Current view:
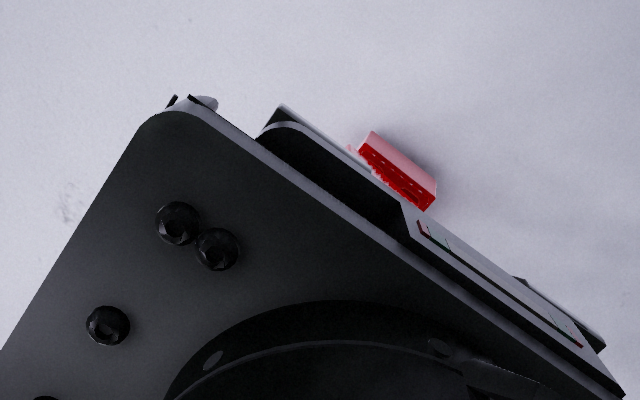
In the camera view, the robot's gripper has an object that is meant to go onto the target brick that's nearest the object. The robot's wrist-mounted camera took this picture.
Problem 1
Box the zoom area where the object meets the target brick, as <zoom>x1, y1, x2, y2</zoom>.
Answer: <zoom>220, 80, 490, 350</zoom>
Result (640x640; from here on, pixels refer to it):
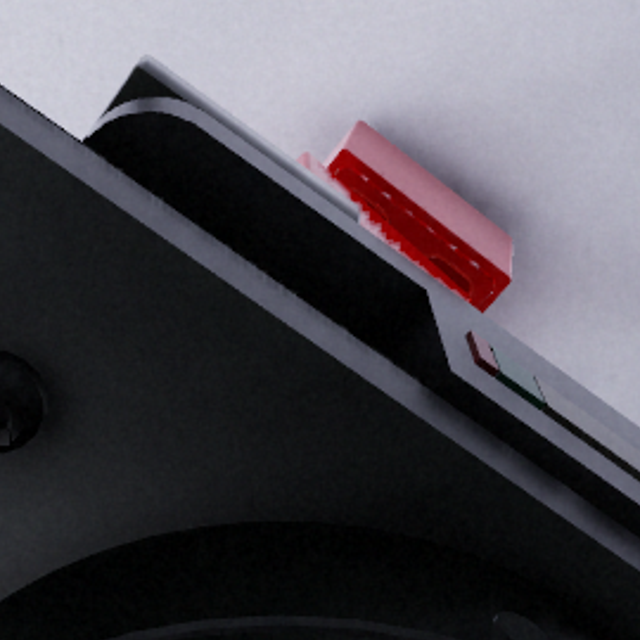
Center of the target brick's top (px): [360, 296]
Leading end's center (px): [311, 301]
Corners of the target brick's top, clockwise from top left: [343, 162], [501, 286], [376, 421], [227, 305]
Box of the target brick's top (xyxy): [227, 162, 501, 421]
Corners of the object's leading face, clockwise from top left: [305, 149], [469, 295], [317, 441], [156, 307]
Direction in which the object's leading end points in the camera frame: [0.03, -0.34, 0.94]
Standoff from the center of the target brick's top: 8.4 mm
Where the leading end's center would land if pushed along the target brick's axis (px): [320, 281]
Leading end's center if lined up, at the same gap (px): [353, 316]
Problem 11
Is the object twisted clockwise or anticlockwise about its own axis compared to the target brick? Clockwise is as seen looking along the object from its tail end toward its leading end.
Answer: Clockwise
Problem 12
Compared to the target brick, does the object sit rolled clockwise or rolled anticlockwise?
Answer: Clockwise
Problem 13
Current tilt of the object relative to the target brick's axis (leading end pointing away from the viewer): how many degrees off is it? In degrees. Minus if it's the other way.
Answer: 4
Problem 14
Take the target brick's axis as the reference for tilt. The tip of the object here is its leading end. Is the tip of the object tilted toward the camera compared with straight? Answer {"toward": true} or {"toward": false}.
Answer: {"toward": false}
